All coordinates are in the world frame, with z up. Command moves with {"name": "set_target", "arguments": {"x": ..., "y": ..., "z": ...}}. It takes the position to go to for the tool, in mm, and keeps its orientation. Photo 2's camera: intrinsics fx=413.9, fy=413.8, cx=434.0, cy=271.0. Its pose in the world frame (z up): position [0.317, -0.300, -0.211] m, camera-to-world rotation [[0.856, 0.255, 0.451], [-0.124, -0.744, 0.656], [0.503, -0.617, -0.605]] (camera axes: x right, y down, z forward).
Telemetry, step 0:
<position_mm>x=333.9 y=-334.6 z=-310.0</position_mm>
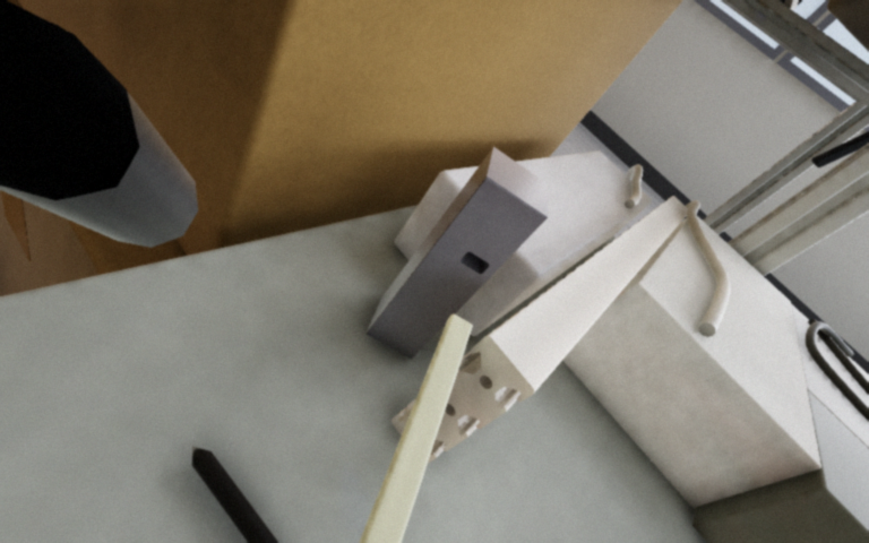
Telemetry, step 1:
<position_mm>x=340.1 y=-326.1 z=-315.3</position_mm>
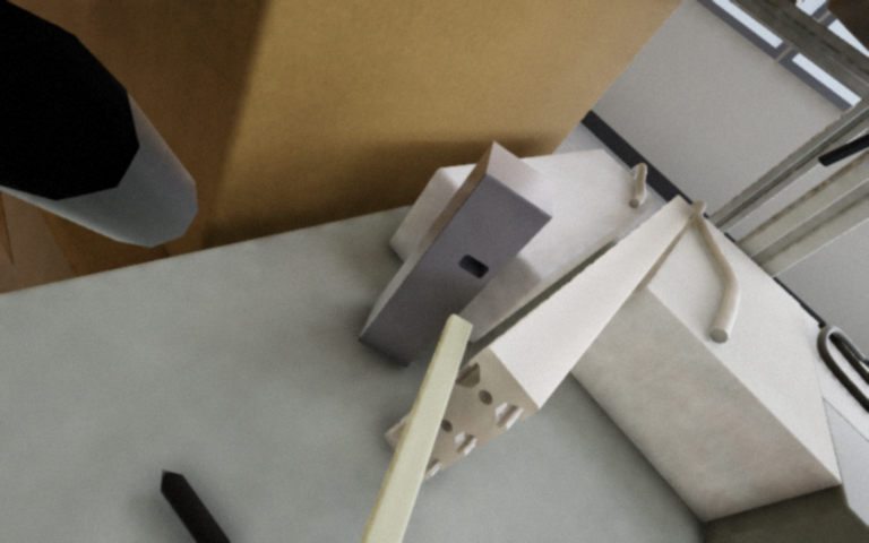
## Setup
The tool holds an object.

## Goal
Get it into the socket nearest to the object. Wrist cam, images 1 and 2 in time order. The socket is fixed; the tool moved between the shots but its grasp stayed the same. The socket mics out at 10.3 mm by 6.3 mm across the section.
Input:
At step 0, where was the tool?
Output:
x=333.9 y=-334.6 z=-310.0
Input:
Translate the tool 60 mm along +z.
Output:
{"name": "set_target", "arguments": {"x": 340.1, "y": -326.1, "z": -255.3}}
